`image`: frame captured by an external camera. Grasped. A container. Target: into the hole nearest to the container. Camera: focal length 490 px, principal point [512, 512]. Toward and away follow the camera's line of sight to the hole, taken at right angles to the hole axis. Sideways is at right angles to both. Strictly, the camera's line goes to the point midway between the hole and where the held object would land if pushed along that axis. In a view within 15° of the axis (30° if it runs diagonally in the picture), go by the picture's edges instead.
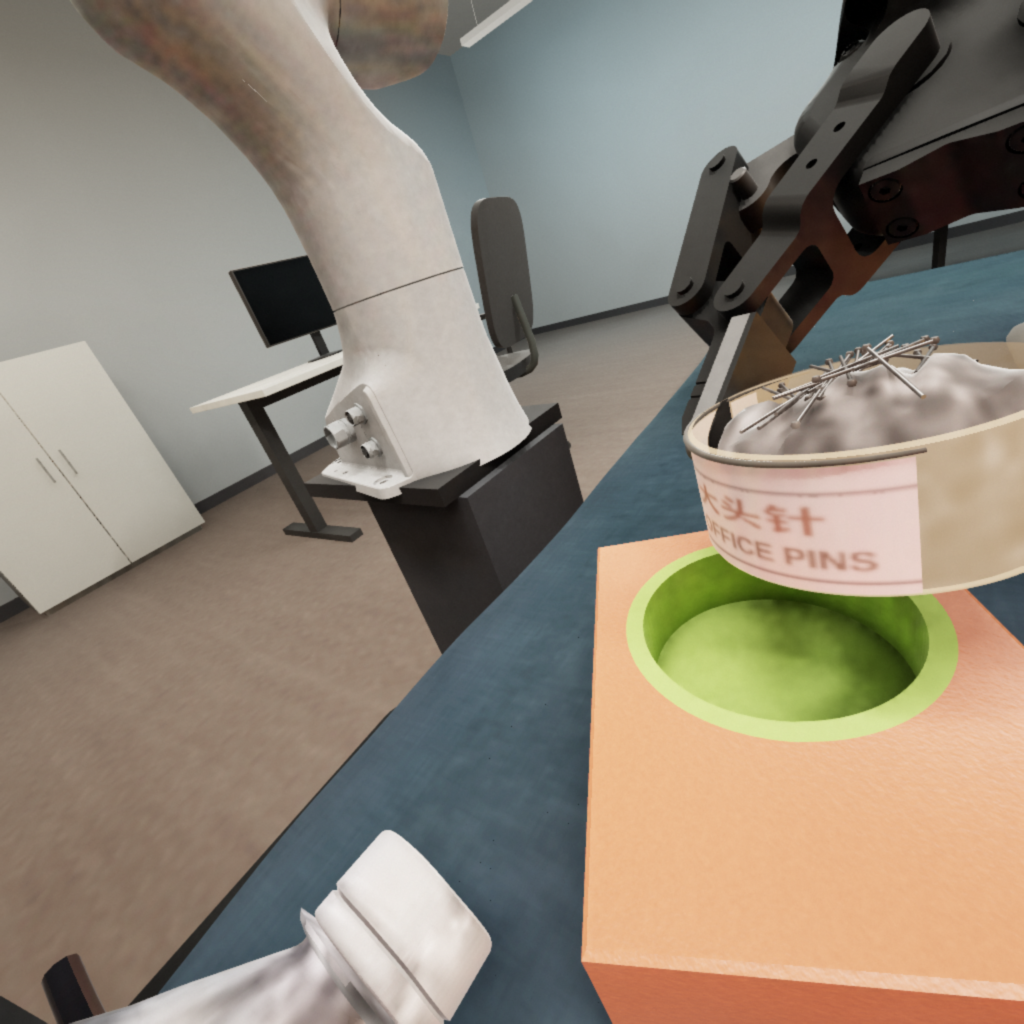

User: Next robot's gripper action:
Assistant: Swing the container's tail end 4° right and 4° toward the camera, pivoting on its lower end. Shift the container 18.8 mm left and 1.4 mm away from the camera. Then push it straight in.

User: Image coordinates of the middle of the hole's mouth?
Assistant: [768, 616]

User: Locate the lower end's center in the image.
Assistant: [861, 513]

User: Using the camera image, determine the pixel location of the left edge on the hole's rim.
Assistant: [645, 608]

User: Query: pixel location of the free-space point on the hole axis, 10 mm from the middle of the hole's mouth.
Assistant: [765, 585]

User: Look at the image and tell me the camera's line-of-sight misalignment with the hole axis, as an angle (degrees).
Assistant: 48°

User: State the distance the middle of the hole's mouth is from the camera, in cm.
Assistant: 14.1 cm

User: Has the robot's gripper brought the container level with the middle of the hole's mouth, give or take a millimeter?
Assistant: no

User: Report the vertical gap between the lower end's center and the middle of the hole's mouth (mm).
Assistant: 30.3 mm

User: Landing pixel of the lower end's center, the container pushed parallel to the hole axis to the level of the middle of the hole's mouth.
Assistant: [860, 626]

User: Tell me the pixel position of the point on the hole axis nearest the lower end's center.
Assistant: [758, 513]

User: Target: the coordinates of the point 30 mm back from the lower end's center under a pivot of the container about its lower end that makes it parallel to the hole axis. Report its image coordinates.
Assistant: [863, 368]

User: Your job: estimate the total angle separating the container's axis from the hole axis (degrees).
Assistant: 6°
